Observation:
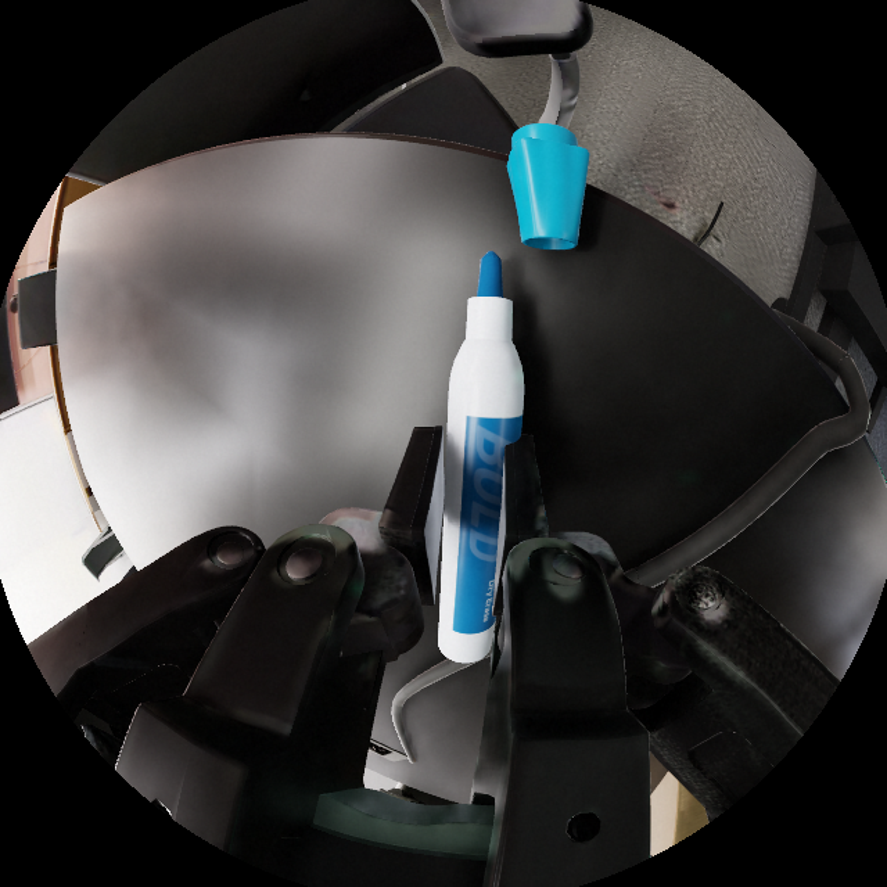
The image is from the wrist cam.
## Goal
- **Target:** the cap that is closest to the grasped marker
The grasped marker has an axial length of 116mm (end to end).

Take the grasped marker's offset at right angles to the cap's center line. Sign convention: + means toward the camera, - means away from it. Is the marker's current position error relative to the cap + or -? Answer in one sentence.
The error is -.

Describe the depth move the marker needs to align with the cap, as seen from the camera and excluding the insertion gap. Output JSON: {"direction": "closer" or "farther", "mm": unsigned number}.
{"direction": "closer", "mm": 2.9}

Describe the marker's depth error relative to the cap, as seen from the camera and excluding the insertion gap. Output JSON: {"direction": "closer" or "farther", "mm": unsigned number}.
{"direction": "farther", "mm": 2.9}

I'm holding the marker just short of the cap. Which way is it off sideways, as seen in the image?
Left.

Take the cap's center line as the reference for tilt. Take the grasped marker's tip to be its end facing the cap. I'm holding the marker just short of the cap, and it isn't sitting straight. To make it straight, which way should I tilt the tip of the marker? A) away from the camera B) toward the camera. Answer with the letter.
B
